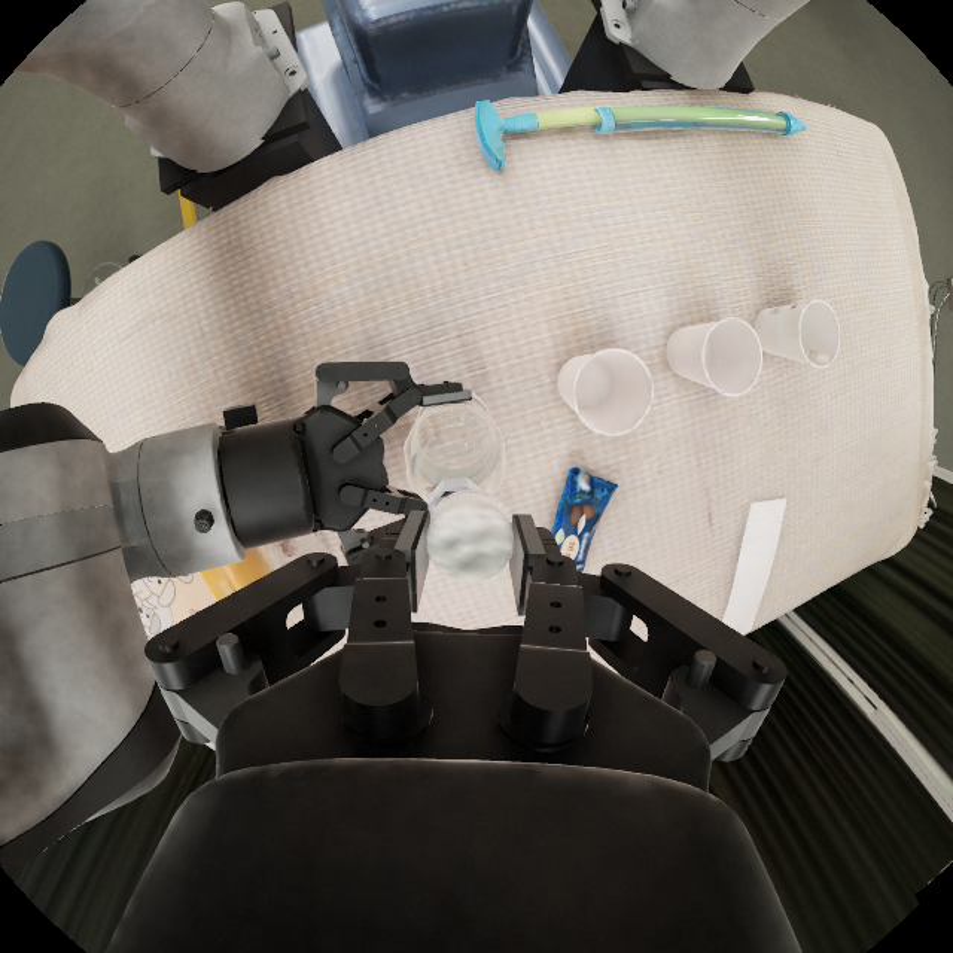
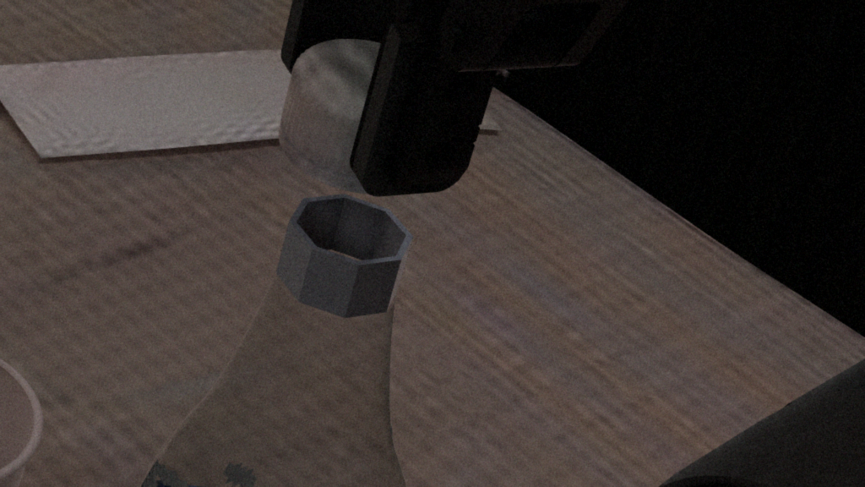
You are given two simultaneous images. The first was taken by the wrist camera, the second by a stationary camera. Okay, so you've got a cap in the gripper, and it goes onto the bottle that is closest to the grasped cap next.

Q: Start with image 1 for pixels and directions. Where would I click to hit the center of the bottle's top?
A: (457, 514)
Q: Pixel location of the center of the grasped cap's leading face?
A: (470, 527)
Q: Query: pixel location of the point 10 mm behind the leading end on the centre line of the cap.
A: (470, 537)
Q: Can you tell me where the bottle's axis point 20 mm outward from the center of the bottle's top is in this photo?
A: (458, 534)
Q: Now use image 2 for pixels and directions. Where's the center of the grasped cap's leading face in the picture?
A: (353, 147)
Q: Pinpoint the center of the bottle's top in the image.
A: (351, 228)
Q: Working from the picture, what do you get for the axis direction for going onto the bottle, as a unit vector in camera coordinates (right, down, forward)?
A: [-0.24, 0.82, 0.53]
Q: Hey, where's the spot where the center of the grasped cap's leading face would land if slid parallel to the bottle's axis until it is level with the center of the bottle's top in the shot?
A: (335, 215)
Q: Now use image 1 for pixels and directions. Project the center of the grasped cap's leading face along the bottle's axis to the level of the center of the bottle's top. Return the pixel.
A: (468, 511)
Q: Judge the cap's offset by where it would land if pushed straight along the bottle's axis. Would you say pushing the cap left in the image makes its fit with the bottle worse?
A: No
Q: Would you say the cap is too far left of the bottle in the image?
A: No
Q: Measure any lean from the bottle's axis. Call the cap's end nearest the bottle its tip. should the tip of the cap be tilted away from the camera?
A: no
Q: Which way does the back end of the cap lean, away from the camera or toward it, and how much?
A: Toward the camera, 2.2 degrees.
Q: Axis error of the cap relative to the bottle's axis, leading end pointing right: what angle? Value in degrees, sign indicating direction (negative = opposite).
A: 3.2
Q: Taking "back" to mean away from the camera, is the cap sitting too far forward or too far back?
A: too far forward
